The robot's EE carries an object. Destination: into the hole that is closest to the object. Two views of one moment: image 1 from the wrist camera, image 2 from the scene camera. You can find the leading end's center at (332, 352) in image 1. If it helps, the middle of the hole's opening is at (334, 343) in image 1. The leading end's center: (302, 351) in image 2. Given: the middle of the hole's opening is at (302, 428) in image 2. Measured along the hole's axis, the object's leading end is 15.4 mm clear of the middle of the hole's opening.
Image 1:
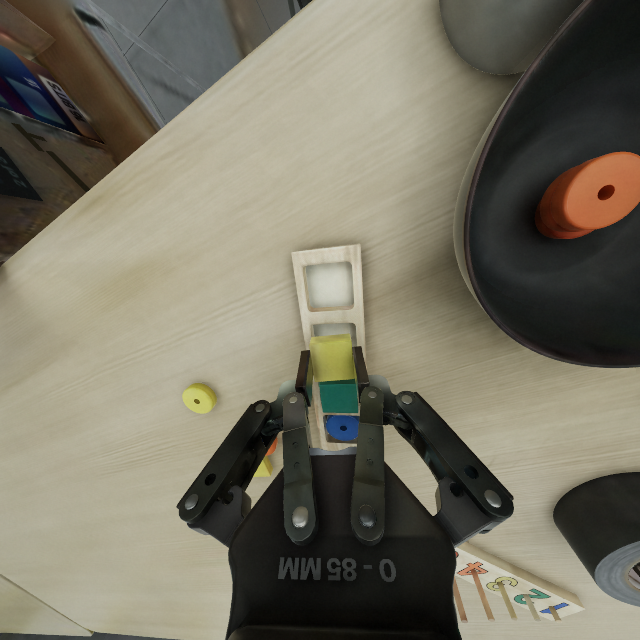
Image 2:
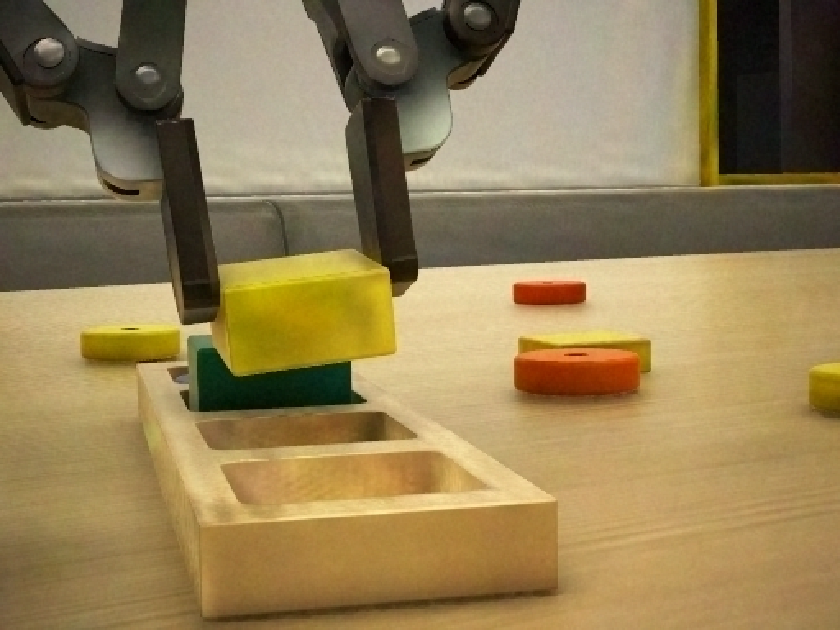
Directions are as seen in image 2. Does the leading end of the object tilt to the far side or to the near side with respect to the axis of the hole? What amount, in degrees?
Far side, 6°

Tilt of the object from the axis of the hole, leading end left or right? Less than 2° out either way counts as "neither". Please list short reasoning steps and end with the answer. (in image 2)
Leading end at (302, 351)
10 mm back along its center line: (296, 301)
If it were straight, that would be at (300, 300)
The difference has a component of 3.8 px left
At about 5.1 px/mm, that's 3.8 / 5.1 = 0.7 mm
Its back end leans asin(0.7 / 10) = 4° that way, so its leading end points right
=> Right

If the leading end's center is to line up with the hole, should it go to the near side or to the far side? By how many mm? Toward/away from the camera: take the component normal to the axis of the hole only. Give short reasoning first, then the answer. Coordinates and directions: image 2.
Image 2: leading end at (302, 351), hole at (302, 428)
Image 1: leading end at (332, 352), hole at (334, 343)
Let g be the gap along the axis, d the offset away from image 2's camera, and s the offset to the right in image 2
s ≈ 0.3 mm
In image 2 it looks 15.3 mm out along the axis: 0.99 g + 0.16 d = 15.3
In image 1 it looks 7.6 mm out along the axis: 0.47 g + 0.88 d + 0.09 s = 7.6
Solving: g = 15.4 mm, d = 0.4 mm
=> Near side, 0.4 mm
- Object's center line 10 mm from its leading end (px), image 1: (332, 358)
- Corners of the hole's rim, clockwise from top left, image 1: (309, 324), (355, 322), (358, 362), (315, 363)
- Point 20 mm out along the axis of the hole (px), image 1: (332, 355)
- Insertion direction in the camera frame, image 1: [0.14, -0.36, 0.92]
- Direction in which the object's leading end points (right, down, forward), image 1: [0.06, -0.28, 0.96]
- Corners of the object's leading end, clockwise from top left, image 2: (212, 347), (363, 327), (398, 355), (232, 378)
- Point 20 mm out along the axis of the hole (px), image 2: (299, 328)
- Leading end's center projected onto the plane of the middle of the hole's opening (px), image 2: (304, 428)
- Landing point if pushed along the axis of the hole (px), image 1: (334, 344)
